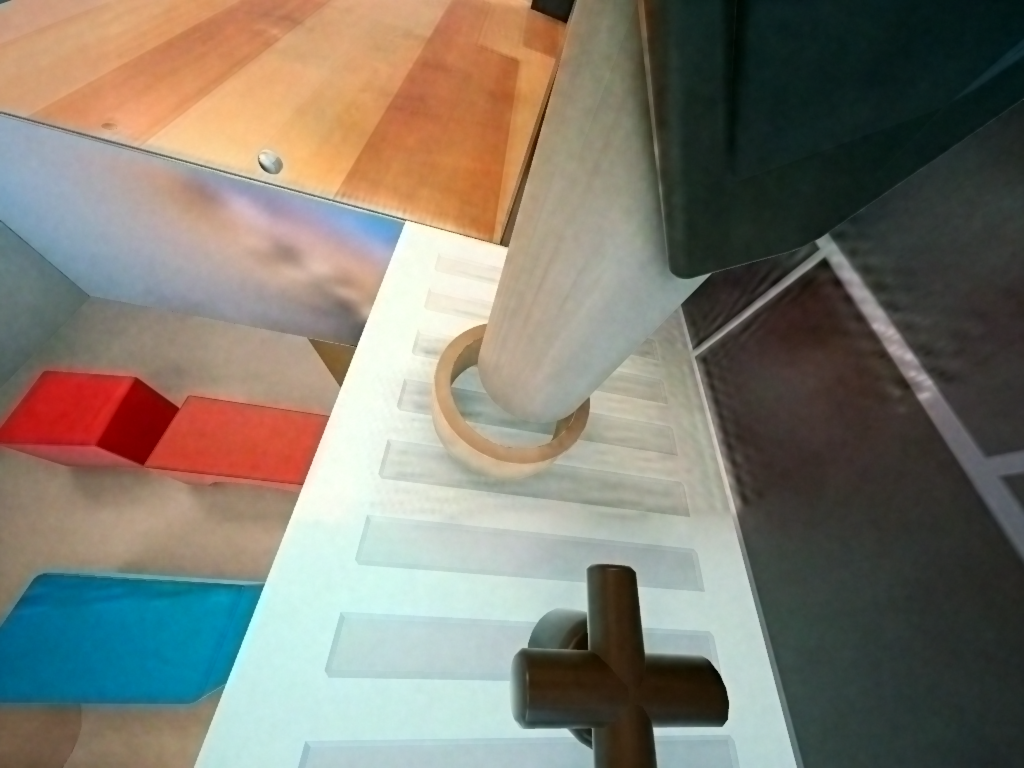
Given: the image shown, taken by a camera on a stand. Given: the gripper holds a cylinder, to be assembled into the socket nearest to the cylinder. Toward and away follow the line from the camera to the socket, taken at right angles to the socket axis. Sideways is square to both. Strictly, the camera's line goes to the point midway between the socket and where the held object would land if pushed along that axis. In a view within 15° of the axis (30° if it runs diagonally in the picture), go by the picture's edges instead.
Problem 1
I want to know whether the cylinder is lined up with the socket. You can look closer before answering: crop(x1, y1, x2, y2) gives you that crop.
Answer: crop(290, 120, 670, 500)
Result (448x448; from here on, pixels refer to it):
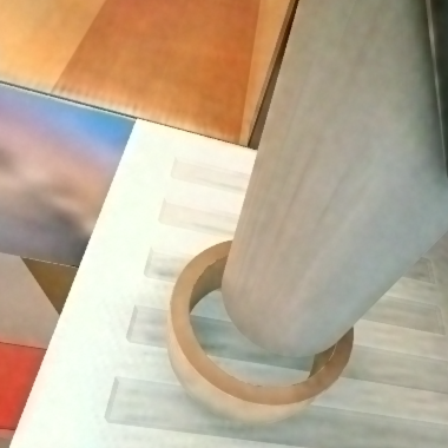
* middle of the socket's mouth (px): (266, 312)
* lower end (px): (287, 294)
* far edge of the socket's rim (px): (296, 261)
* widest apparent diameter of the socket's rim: 153 px
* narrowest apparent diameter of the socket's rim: 129 px
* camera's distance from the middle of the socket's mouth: 8.3 cm
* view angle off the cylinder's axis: 36 degrees
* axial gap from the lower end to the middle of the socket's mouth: 2 mm
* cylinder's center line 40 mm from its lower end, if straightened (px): (381, 136)
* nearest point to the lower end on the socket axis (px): (269, 308)
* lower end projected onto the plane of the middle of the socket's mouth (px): (285, 299)

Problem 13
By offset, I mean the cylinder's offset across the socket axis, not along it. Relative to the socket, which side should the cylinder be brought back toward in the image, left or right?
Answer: Left

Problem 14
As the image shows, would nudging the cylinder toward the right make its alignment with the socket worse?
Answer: Yes

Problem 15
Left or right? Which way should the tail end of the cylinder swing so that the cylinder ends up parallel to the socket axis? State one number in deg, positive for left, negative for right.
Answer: 0

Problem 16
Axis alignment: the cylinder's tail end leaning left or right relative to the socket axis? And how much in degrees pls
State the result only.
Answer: 0 degrees

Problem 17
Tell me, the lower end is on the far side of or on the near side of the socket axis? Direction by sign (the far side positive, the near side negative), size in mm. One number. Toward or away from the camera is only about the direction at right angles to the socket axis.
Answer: 5
